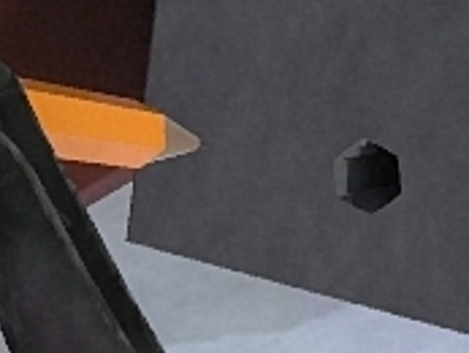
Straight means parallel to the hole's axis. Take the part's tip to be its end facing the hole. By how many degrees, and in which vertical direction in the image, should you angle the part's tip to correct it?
8° up
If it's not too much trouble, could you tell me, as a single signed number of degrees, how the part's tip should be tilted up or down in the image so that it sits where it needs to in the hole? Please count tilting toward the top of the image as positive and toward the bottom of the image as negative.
+8°
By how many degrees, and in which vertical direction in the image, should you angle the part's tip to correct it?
8° up
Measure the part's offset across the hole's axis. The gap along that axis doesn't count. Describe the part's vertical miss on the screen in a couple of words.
Too far up
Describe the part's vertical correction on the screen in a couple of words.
Move it down
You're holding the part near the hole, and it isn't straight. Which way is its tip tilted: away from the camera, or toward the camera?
away
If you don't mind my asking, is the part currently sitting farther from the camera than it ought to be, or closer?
farther
